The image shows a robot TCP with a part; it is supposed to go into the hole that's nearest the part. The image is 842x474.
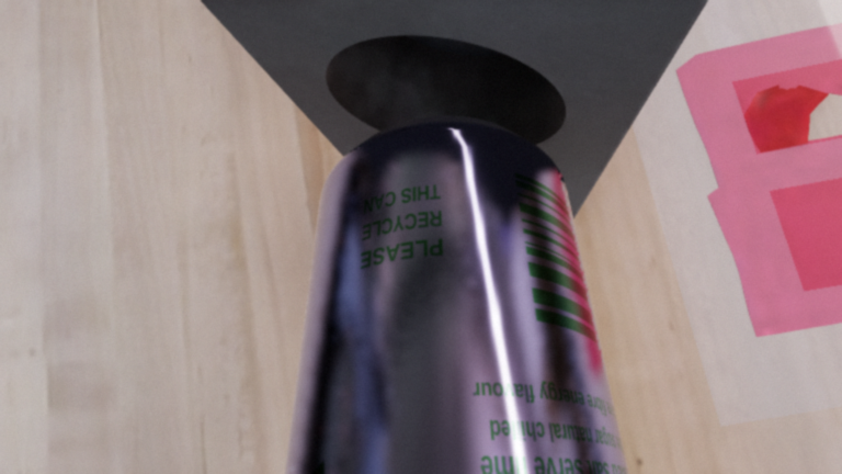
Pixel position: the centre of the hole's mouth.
(443, 107)
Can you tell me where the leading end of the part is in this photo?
(441, 187)
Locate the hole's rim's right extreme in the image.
(560, 128)
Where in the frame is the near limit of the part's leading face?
(448, 111)
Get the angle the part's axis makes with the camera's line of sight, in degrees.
52°
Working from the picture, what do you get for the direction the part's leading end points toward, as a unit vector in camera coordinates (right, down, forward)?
[-0.01, -0.84, 0.54]
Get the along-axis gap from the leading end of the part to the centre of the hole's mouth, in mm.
19 mm
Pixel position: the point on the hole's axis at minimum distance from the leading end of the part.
(429, 184)
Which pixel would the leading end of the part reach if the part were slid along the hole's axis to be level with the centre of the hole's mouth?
(455, 110)
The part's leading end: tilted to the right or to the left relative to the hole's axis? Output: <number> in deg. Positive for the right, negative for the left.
-10
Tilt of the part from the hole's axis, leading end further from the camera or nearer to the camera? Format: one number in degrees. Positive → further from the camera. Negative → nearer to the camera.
23
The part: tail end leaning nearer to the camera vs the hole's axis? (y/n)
yes
